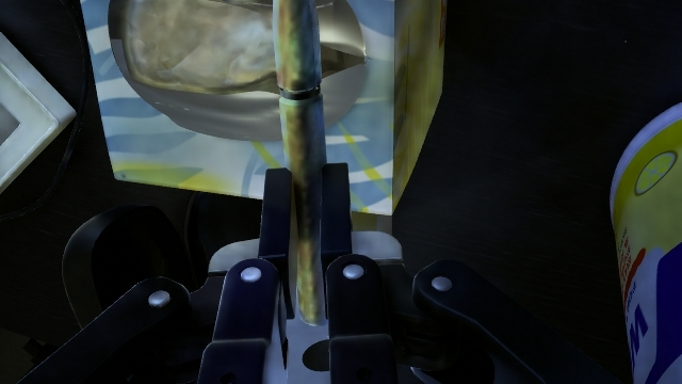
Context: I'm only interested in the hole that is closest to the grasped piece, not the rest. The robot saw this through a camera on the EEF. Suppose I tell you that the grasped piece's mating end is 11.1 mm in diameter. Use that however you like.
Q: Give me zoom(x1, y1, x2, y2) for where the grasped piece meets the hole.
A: zoom(200, 164, 420, 384)
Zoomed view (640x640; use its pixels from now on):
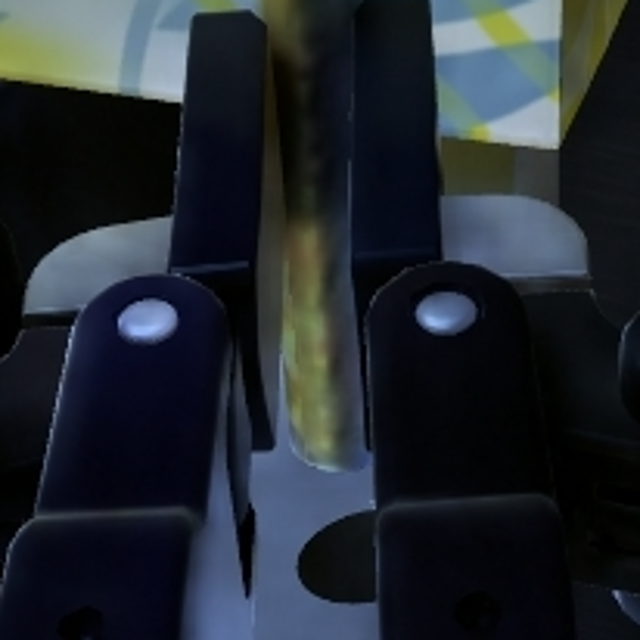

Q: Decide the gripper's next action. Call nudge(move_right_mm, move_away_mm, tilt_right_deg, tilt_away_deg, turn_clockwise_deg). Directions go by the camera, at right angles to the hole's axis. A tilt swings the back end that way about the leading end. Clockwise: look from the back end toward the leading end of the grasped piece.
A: nudge(0.0, 2.8, -6, 7, 0)

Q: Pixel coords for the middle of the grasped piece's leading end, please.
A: (343, 442)

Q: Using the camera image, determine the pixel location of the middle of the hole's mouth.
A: (368, 555)

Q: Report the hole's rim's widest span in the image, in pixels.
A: 147 px

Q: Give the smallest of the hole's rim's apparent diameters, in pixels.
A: 91 px

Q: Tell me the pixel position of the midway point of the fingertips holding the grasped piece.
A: (317, 90)

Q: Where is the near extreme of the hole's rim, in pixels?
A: (378, 601)

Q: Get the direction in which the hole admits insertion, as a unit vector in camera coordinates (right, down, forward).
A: [0.17, 0.89, 0.42]

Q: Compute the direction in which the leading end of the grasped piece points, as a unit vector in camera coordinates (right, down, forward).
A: [0.04, 0.86, 0.52]

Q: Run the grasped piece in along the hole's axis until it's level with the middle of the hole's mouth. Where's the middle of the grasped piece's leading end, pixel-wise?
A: (371, 570)
